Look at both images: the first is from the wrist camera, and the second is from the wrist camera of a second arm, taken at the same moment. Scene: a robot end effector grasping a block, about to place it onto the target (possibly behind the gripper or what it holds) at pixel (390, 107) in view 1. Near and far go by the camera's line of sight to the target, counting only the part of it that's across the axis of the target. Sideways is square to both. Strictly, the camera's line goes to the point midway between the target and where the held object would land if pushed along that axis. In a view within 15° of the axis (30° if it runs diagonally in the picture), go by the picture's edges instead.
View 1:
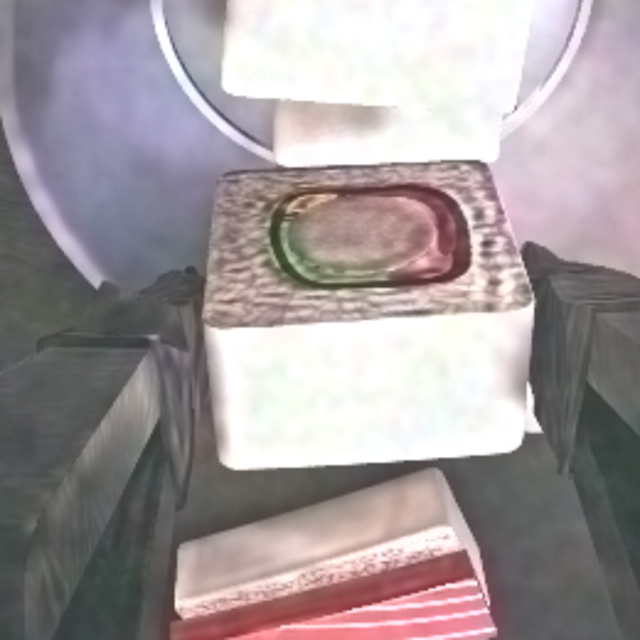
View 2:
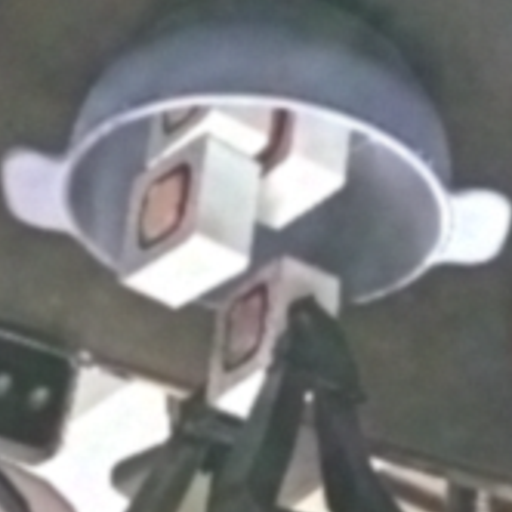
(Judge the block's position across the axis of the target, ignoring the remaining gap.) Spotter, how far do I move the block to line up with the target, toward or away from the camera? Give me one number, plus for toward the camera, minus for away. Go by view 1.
+5.4 mm
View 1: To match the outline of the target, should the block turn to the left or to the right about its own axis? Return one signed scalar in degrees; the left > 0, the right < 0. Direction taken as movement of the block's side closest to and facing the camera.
-1
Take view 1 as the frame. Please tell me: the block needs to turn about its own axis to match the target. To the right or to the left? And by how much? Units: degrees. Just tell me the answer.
Right, 1°
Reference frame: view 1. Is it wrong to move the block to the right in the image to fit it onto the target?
No
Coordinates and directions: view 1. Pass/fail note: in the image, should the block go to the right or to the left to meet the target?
To the right
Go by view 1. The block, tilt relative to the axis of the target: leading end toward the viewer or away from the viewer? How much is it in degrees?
Away, 1°
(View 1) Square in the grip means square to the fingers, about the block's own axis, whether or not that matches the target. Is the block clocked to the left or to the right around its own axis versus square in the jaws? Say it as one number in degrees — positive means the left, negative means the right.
+1
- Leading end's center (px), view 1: (354, 228)
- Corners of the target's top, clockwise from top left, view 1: (275, 47), (507, 43), (498, 163), (278, 169)
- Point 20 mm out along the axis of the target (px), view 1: (404, 168)
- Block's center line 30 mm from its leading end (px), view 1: (371, 358)
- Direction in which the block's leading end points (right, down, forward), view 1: [-0.06, -0.44, 0.90]
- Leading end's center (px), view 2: (278, 285)
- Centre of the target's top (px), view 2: (282, 196)
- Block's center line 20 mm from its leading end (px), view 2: (273, 343)
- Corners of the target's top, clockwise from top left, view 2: (222, 207), (287, 157), (344, 185), (277, 232)
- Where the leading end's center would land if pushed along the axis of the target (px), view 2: (285, 214)
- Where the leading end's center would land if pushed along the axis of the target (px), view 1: (343, 145)
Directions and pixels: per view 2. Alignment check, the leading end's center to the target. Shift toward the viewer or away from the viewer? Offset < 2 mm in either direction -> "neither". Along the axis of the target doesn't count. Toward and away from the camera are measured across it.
Toward
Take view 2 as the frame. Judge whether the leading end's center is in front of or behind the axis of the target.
Behind
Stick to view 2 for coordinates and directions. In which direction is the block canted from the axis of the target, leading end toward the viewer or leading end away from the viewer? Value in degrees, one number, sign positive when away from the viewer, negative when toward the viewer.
0
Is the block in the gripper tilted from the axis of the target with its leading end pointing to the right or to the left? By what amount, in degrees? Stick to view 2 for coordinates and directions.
0°
